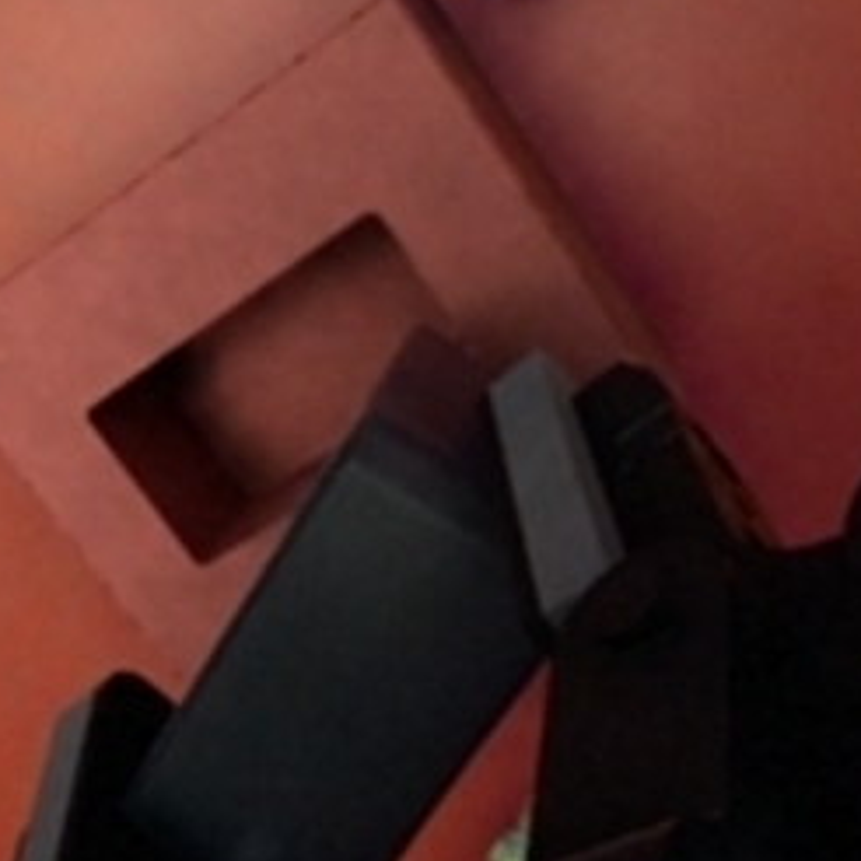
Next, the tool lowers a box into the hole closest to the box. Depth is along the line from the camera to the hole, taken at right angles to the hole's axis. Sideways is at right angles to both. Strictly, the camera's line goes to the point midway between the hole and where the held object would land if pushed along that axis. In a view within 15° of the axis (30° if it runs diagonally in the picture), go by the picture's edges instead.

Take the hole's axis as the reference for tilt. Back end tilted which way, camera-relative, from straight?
Toward the camera.

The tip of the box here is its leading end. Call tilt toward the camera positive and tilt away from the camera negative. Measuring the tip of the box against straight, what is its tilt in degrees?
-2°

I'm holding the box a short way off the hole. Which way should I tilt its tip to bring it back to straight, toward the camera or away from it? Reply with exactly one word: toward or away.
toward

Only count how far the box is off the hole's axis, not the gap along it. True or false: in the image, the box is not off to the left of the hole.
True

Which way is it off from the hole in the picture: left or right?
Right

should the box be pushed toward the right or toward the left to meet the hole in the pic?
toward the left

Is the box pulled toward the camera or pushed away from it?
pushed

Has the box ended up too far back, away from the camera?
Yes

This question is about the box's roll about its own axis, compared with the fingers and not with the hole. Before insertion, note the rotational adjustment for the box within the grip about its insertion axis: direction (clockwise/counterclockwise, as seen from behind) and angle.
Clockwise, 20°

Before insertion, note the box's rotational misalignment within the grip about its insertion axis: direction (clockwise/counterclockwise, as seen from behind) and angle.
Counterclockwise, 20°

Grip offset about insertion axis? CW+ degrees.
-20°

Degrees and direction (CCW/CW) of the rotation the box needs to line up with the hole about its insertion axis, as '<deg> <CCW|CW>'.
24 CW
